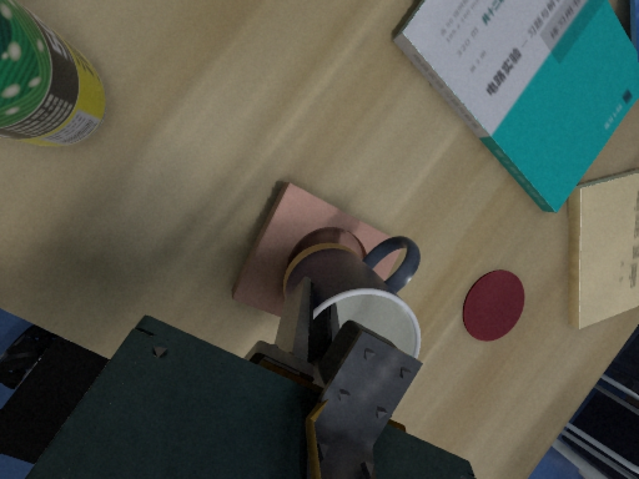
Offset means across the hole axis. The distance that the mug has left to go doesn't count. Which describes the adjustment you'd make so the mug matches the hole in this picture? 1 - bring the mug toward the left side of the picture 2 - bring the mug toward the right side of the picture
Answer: 2

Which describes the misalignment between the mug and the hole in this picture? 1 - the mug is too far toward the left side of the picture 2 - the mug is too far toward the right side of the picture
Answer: 1

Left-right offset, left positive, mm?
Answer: 4.3 mm

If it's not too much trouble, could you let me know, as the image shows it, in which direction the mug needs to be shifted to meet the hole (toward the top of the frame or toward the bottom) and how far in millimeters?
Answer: Toward the top of the frame, 11.5 mm

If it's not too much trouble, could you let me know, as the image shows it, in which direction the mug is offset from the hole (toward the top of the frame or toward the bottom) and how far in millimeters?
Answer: Toward the bottom of the frame, 11.5 mm

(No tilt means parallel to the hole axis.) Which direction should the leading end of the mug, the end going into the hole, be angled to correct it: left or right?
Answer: left

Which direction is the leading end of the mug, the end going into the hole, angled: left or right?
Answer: right

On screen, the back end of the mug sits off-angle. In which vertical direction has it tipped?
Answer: Down

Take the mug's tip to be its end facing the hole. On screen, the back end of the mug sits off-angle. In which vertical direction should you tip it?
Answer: Up

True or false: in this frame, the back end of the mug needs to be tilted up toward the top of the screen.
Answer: True
